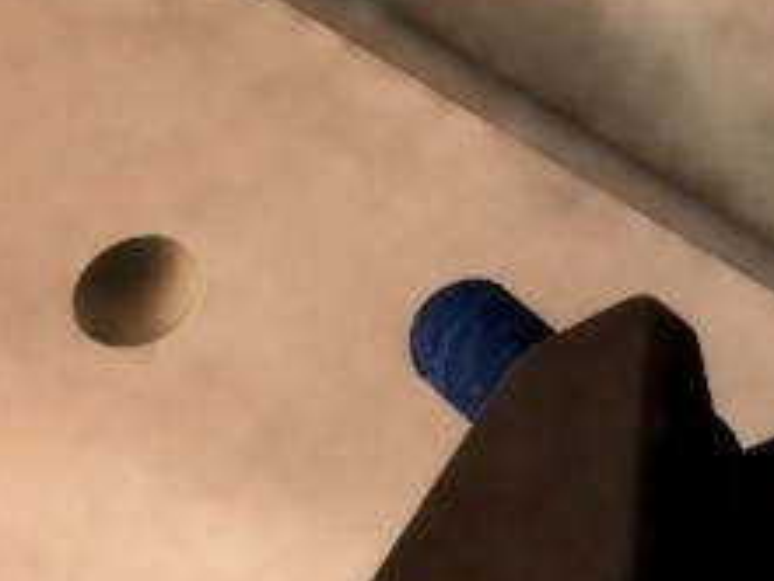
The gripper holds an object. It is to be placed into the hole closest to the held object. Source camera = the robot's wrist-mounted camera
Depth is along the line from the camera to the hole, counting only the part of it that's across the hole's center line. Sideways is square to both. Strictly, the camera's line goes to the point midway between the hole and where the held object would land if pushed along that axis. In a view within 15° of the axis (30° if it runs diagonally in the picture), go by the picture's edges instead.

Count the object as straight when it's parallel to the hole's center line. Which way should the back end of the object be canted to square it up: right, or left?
It should be canted left.
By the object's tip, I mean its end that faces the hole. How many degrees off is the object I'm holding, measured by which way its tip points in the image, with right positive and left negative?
-6.8°
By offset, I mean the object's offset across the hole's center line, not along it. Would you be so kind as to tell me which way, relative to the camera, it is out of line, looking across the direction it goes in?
Away from the camera
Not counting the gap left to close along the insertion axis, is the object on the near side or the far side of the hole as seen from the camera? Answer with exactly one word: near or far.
far
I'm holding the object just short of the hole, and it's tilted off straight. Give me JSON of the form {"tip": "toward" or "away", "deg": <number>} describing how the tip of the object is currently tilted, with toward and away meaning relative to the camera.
{"tip": "away", "deg": 11.9}
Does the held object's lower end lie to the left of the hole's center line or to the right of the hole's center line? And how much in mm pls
17 mm right
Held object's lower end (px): (462, 331)
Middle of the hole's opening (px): (139, 293)
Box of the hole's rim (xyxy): [74, 237, 202, 347]
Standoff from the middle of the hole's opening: 11 mm
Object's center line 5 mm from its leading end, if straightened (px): (490, 375)
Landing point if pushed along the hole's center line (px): (401, 240)
